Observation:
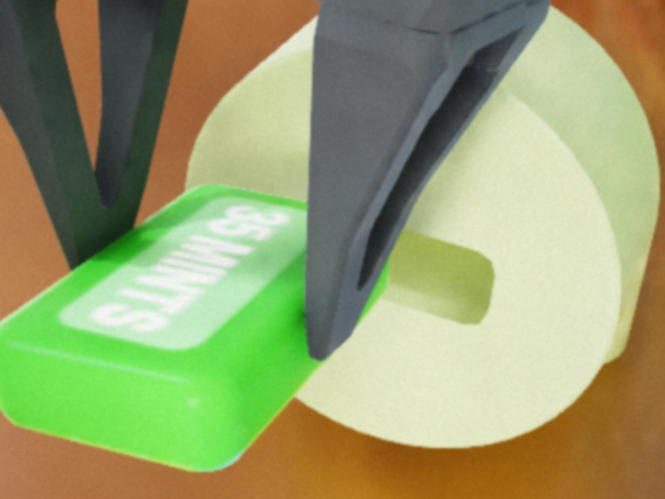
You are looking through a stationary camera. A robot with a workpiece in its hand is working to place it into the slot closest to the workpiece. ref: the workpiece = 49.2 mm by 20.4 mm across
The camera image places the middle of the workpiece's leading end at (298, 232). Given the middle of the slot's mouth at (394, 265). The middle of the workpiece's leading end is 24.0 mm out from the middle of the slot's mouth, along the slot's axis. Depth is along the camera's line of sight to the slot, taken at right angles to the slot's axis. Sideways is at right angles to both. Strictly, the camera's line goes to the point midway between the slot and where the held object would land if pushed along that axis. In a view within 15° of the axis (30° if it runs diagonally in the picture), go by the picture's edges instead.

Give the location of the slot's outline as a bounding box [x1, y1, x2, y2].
[296, 198, 498, 330]

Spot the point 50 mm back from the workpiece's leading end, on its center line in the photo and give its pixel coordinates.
(184, 332)

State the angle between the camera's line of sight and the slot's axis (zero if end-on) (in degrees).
37°

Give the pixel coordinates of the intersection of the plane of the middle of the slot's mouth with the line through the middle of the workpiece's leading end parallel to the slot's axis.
(339, 185)

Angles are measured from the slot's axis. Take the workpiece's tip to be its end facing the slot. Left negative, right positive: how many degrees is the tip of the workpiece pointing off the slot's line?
5°

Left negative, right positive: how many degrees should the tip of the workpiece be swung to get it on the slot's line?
-5°

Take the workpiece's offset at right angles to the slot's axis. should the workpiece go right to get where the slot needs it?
yes

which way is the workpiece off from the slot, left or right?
left

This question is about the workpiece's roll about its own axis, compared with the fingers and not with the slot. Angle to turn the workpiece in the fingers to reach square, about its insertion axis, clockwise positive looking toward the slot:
+7°

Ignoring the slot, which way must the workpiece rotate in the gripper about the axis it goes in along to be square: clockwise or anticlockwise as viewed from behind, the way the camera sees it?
clockwise

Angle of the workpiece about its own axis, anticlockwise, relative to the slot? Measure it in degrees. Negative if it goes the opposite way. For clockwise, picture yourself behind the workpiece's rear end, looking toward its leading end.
7

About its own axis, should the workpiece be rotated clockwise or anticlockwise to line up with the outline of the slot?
Clockwise

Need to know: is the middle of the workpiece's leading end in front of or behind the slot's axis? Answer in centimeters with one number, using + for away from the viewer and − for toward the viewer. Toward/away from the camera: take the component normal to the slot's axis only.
-0.89

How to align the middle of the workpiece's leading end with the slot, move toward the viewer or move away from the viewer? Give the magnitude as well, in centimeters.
Away, 0.89 cm

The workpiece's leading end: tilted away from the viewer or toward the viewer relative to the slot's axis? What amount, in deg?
Away, 3°

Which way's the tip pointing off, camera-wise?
Away from the camera.
